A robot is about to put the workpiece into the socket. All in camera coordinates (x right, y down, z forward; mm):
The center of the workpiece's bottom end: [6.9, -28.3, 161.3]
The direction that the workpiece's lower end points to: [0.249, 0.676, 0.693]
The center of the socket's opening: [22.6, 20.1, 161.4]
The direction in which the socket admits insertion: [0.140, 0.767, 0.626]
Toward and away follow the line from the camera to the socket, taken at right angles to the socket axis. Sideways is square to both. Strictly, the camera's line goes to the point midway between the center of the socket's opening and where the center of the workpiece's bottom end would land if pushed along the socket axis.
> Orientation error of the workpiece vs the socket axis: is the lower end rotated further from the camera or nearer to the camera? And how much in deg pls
Further, 6.4°

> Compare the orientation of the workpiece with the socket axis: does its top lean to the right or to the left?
Left

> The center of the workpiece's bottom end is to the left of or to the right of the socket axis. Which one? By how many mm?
Left, 10 mm

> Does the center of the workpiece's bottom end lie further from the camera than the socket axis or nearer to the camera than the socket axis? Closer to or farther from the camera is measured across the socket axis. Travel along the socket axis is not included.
Further
